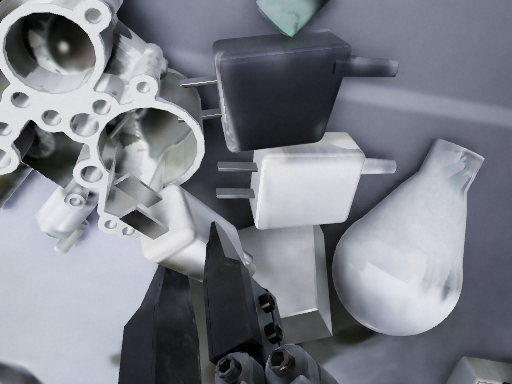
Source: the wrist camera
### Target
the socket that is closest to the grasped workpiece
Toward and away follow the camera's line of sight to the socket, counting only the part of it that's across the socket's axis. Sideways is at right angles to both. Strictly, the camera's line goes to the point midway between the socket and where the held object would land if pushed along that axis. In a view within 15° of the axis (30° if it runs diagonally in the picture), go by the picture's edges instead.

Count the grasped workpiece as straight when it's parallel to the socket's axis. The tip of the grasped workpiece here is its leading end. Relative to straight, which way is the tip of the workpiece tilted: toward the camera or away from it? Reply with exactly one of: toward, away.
away

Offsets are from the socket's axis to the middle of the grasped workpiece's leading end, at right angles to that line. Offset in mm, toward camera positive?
-3 mm

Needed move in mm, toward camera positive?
3 mm

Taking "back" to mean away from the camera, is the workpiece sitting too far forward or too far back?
too far back

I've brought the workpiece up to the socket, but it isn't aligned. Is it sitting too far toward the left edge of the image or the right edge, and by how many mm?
The right edge, 4 mm

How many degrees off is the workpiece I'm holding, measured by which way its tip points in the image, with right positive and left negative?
13°

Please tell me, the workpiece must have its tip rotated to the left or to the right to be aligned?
To the left.

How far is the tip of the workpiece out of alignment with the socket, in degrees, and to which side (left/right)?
13 degrees, right
